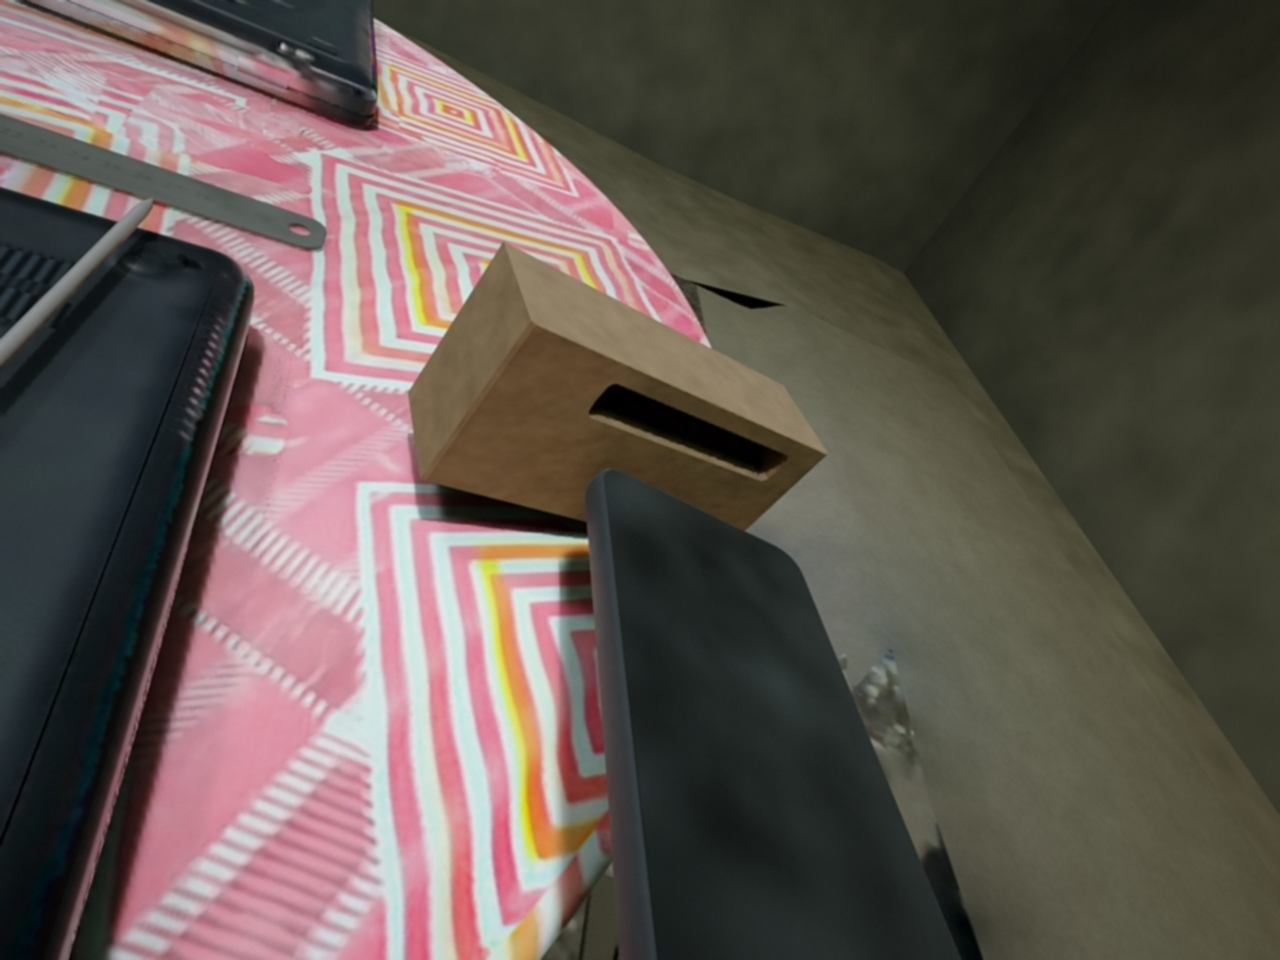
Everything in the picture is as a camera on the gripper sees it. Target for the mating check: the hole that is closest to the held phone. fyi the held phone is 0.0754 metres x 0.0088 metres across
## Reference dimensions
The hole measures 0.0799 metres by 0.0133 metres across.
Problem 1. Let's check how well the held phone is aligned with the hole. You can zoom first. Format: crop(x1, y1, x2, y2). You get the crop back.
crop(350, 220, 1090, 960)
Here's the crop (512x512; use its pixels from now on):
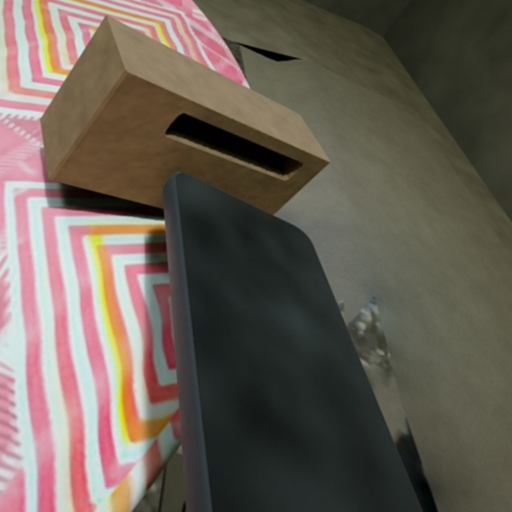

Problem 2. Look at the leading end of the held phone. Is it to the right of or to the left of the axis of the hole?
left

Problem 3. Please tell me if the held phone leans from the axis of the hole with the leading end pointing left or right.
right

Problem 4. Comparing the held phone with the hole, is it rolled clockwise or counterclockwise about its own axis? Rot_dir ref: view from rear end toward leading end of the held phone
counterclockwise

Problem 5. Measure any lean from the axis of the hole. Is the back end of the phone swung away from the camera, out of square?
No

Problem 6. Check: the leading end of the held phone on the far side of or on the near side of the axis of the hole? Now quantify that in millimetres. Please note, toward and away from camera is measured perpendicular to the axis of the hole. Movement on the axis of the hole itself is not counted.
far side, 7.9 mm

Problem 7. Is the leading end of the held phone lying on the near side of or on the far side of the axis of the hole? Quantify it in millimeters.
far side, 7.9 mm
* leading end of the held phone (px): [238, 206]
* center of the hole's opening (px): [240, 151]
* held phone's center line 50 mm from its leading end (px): [262, 294]
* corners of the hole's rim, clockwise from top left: [180, 111], [305, 164], [287, 181], [161, 135]
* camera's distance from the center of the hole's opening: 22.4 cm
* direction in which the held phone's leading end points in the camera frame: [-0.10, -0.58, 0.80]
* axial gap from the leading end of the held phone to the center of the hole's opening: 21.2 mm
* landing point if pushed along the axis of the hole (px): [223, 171]
